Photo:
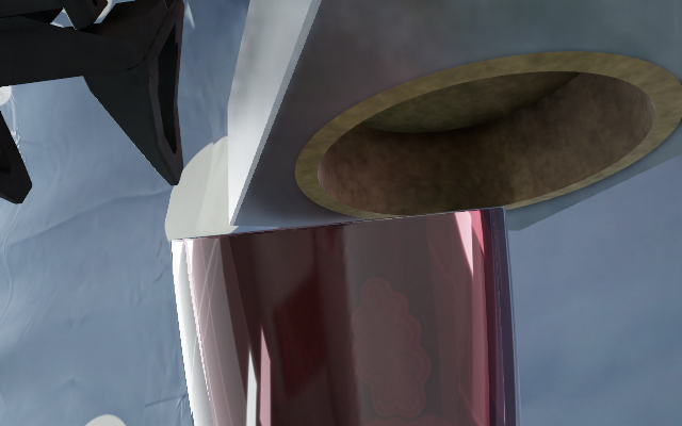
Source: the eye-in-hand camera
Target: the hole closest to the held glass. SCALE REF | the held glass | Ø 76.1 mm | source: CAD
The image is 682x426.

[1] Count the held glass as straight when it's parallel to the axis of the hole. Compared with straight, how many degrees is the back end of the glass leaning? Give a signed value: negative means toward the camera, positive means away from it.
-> +18°

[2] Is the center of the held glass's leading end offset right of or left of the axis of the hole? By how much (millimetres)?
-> left, 34.5 mm

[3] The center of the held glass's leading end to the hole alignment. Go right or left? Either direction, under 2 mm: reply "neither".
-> right

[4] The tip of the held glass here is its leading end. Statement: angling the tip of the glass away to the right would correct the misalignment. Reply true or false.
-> false

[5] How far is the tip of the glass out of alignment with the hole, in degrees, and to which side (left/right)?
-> 2 degrees, right
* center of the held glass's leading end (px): [337, 222]
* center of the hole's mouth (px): [475, 164]
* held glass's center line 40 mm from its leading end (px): [354, 391]
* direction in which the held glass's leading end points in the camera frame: [-0.10, -0.99, 0.02]
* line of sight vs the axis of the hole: 68 degrees
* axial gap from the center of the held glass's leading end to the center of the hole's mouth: 12.1 mm
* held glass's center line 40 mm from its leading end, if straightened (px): [353, 401]
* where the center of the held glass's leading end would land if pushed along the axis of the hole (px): [333, 176]
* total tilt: 18 degrees
